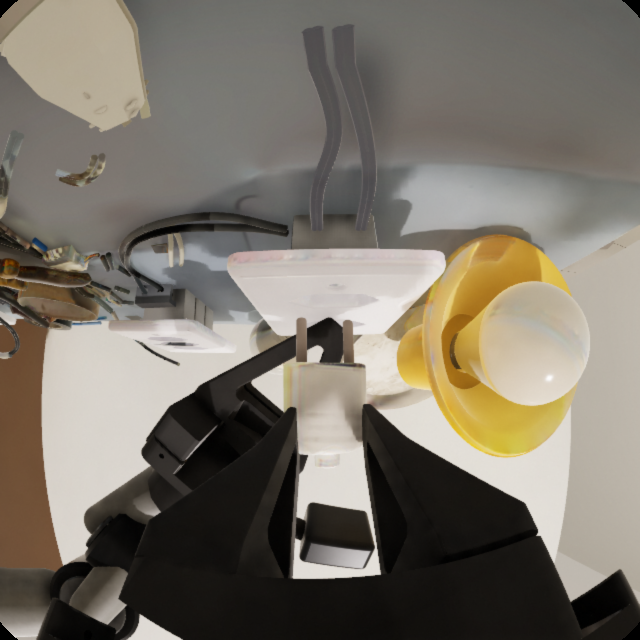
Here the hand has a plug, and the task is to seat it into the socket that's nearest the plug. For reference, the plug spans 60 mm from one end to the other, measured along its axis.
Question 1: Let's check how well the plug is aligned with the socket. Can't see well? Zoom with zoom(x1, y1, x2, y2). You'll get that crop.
zoom(190, 190, 460, 460)
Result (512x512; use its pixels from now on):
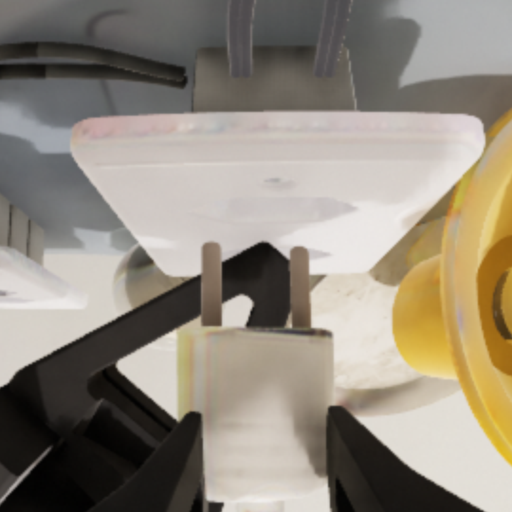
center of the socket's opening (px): (275, 211)
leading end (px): (256, 244)
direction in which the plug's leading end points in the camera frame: [-0.01, -0.97, 0.24]
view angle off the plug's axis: 76°
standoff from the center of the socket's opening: 8.4 mm
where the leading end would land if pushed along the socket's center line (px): (255, 207)
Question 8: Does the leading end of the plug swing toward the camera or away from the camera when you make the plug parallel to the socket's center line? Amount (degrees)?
0°
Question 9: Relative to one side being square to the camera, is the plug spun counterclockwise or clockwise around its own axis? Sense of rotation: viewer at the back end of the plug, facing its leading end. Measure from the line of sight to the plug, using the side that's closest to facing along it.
clockwise
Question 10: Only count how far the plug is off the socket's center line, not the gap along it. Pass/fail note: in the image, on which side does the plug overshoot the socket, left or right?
Left
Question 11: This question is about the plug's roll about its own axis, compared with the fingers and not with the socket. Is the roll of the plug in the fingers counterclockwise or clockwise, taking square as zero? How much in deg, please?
clockwise, 16°
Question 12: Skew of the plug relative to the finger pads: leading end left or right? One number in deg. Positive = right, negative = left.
1
